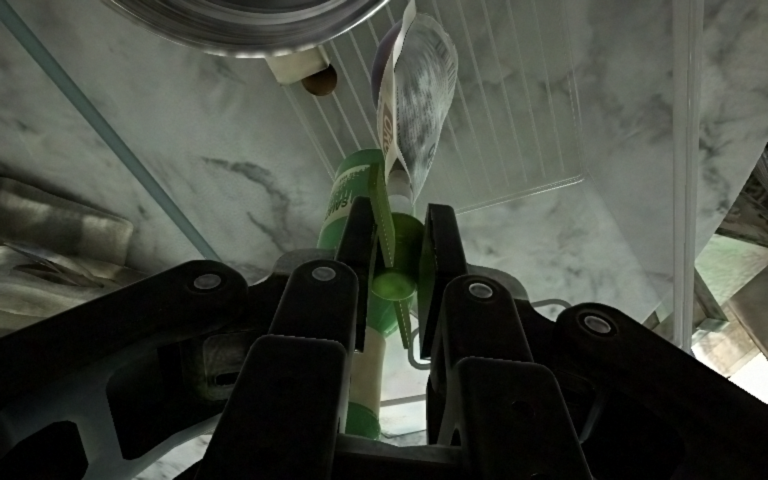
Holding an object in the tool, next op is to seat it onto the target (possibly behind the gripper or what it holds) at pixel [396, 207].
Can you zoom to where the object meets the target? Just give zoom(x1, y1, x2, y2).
zoom(300, 130, 490, 320)
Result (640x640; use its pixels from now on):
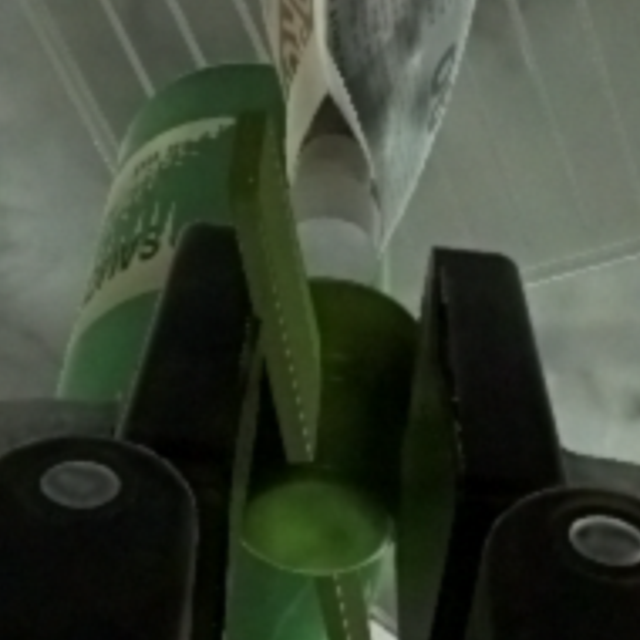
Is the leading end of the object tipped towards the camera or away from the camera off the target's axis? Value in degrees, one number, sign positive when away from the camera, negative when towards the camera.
-5
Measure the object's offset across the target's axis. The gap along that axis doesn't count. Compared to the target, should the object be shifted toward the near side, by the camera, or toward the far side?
Toward the far side, 2.5 mm.
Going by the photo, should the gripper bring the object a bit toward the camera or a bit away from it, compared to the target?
A bit away from the camera, 2.5 mm.
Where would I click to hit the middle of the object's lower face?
(325, 339)
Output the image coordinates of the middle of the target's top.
(325, 261)
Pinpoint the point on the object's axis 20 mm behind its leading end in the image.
(312, 524)
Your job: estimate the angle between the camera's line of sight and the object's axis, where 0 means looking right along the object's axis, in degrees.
45 degrees
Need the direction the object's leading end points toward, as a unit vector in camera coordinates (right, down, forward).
[0.07, -0.71, 0.70]
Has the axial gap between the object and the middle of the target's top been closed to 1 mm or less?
No
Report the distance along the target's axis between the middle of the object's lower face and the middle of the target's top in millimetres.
14.6 mm
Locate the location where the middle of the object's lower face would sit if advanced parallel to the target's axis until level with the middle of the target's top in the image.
(331, 239)
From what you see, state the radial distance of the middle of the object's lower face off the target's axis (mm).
2.5 mm
